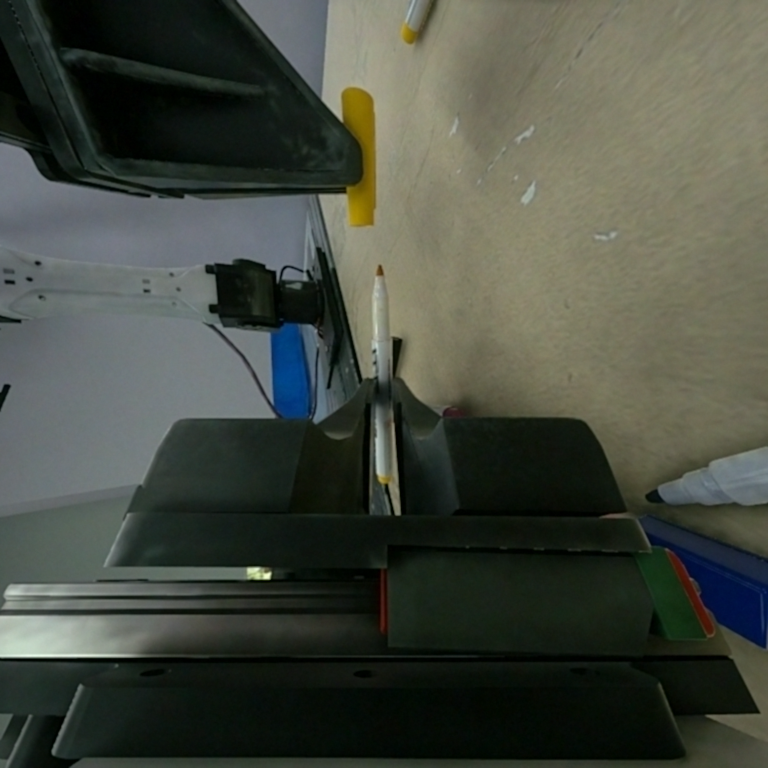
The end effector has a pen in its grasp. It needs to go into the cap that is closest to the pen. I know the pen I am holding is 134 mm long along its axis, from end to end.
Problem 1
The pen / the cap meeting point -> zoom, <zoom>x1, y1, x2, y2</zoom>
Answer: <zoom>330, 190, 480, 340</zoom>
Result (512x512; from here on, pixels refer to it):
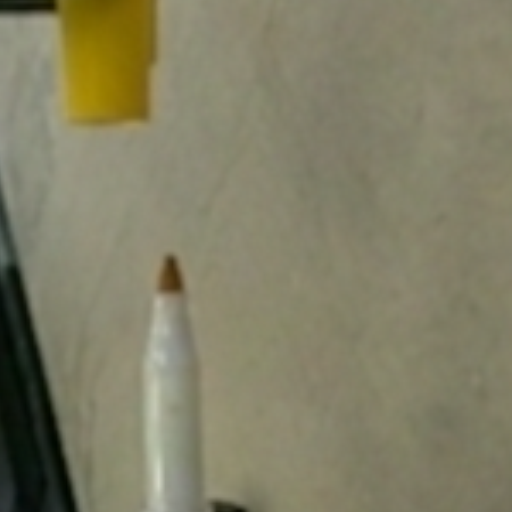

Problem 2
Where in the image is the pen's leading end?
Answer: [170, 253]

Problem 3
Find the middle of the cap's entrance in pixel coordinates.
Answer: [109, 122]

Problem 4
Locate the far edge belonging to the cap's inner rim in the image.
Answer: [110, 124]

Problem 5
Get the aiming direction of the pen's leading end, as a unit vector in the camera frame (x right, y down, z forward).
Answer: [-0.02, -0.87, -0.50]

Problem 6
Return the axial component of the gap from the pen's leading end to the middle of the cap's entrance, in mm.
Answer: 14.8 mm

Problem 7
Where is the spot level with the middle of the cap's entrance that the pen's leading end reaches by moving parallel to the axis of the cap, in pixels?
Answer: [168, 120]

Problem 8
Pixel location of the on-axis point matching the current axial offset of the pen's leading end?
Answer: [113, 250]
